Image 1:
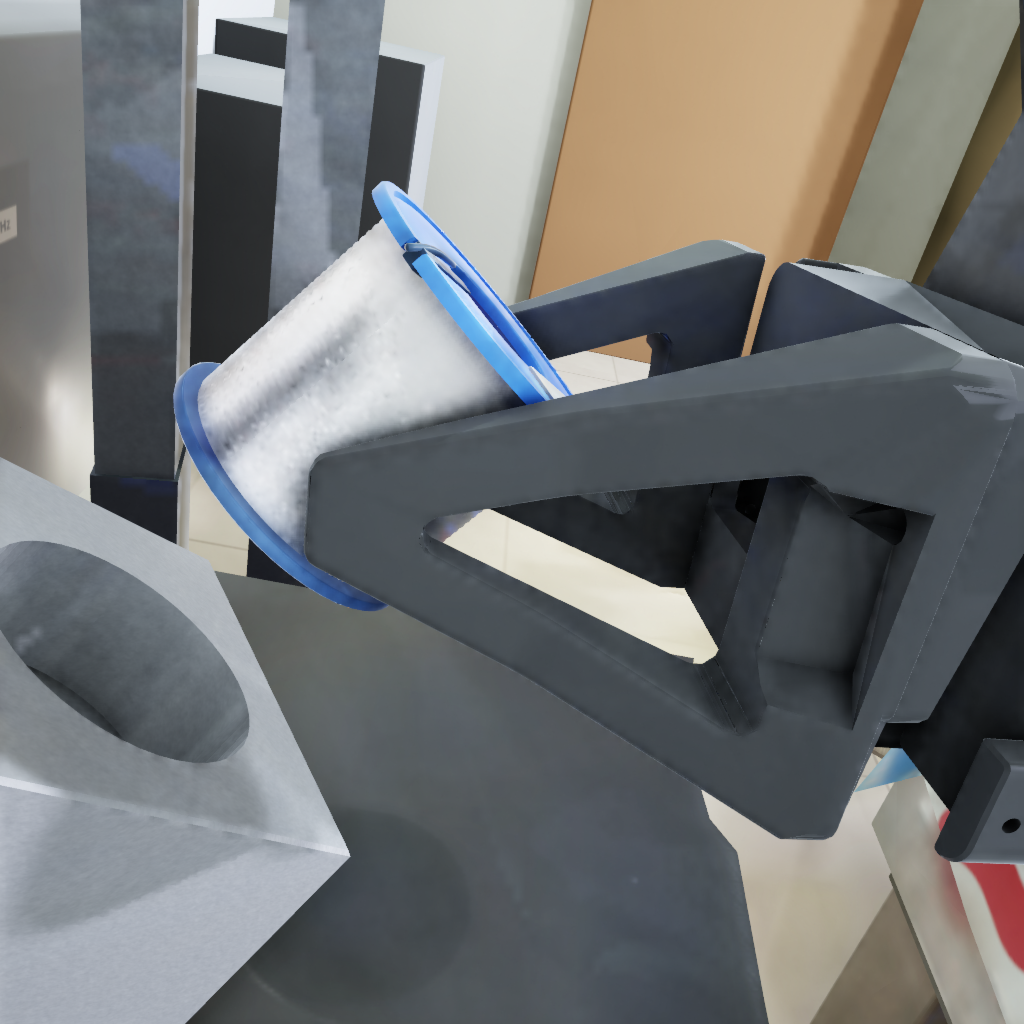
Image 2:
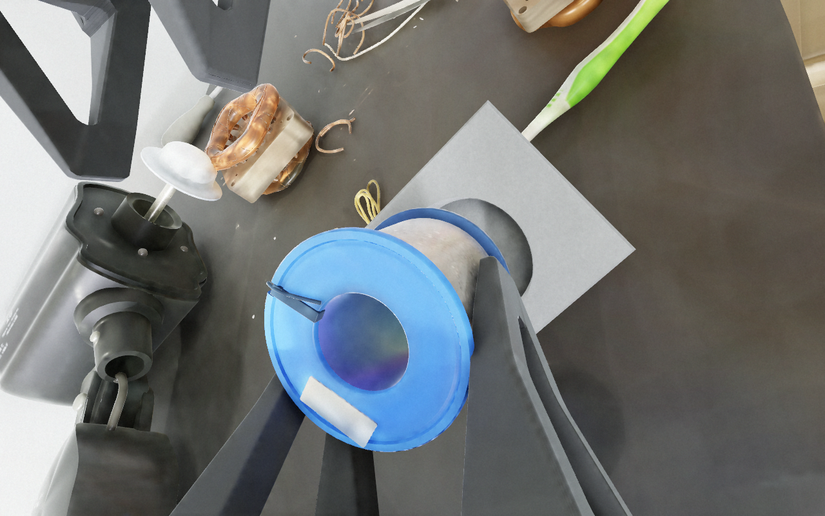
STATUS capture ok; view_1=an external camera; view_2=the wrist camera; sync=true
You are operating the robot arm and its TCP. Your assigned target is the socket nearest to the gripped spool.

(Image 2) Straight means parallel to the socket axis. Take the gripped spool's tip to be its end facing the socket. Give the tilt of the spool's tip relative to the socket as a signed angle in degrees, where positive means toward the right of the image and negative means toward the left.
+9°

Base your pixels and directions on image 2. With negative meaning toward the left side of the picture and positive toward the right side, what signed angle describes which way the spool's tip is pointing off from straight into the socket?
+9°

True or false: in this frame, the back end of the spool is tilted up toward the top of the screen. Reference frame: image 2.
False

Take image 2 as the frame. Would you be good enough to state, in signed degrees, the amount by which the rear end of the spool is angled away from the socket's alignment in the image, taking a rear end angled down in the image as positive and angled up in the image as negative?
+7°

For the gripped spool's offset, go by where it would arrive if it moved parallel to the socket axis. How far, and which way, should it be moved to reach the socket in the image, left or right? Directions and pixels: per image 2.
2.8 mm right

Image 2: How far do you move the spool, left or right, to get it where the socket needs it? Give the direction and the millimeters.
2.8 mm right

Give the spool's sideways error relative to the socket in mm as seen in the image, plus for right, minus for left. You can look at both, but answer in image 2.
-2.8 mm

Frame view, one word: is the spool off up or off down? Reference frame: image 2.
down

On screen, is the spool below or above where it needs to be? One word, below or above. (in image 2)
below
